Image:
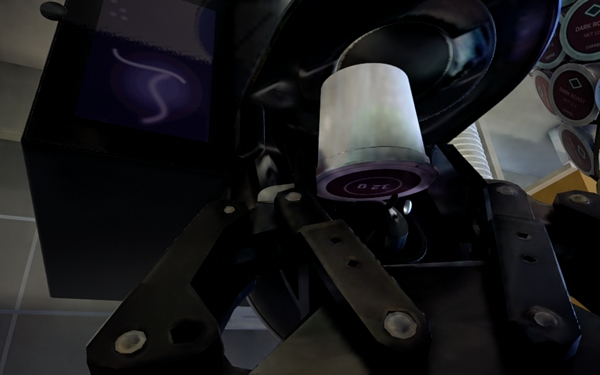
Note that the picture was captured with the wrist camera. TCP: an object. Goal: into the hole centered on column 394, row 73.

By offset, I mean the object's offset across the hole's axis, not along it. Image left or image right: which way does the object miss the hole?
Image left
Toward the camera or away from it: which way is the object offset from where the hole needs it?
Toward
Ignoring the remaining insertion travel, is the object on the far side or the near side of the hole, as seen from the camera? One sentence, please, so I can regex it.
It is on the near side.
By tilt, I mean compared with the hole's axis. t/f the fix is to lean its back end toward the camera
true
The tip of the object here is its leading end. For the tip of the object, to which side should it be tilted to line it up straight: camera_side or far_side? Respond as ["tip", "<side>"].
["tip", "far_side"]
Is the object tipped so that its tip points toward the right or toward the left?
Its tip points toward the right.
